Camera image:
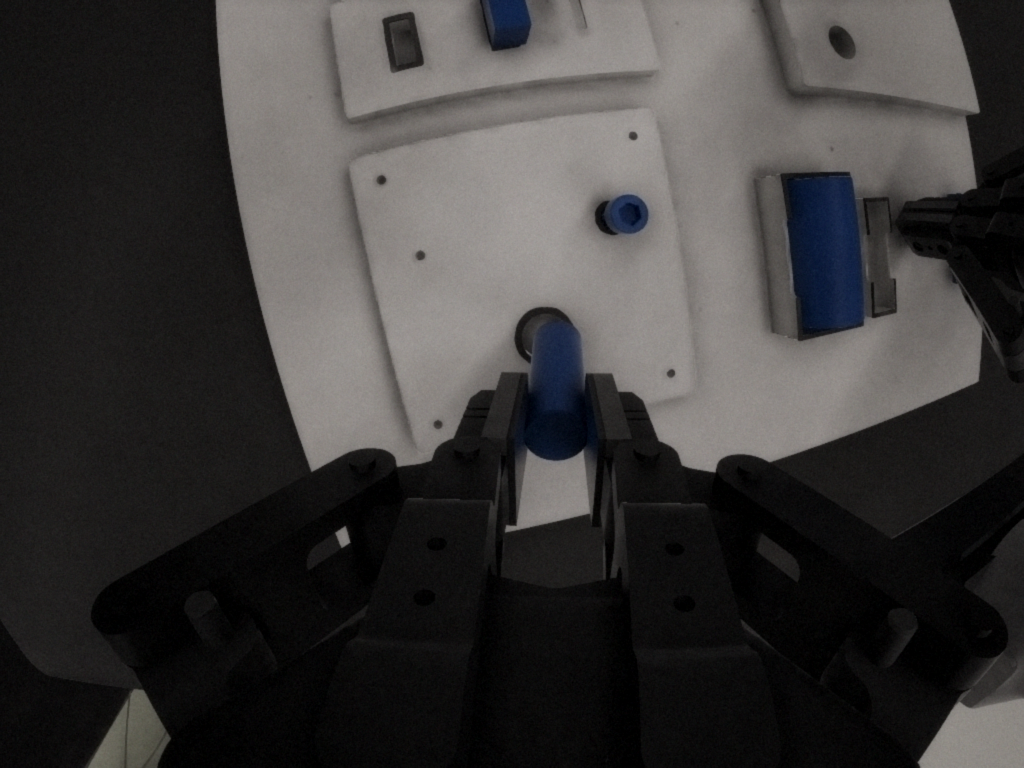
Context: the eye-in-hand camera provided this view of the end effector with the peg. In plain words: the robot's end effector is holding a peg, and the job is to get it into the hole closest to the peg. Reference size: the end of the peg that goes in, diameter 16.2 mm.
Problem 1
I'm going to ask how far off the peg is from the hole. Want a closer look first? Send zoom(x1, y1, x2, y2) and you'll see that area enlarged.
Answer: zoom(460, 280, 660, 480)
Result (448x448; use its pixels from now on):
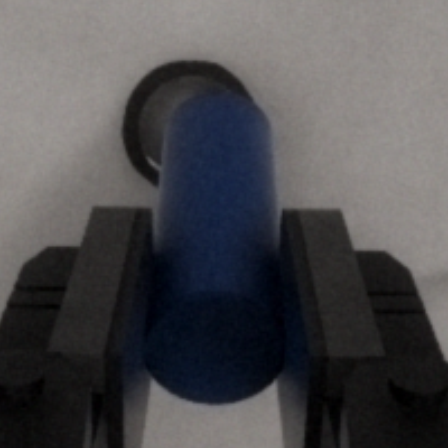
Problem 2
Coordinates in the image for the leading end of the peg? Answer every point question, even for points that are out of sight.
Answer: (218, 139)
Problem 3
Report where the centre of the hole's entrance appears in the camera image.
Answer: (191, 128)
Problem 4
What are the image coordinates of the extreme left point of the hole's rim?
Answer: (137, 129)
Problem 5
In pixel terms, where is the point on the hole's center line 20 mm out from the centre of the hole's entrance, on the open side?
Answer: (212, 152)
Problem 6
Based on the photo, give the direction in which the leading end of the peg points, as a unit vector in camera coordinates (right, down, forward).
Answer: [0.09, -0.54, 0.84]
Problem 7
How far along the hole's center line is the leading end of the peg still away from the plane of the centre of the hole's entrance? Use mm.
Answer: Hard to tell when looking along the axis: roughly 8 to 26 mm. A look from the side would help.
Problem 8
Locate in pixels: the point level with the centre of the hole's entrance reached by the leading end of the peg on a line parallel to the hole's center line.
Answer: (204, 125)
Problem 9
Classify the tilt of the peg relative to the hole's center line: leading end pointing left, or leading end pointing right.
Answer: right
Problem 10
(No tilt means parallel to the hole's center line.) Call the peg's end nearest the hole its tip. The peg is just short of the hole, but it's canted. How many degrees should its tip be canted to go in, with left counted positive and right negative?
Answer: +10°
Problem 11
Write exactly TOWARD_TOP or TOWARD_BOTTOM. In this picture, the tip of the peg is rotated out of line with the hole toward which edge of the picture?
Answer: TOWARD_TOP
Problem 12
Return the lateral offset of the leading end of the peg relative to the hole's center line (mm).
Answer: 2 mm
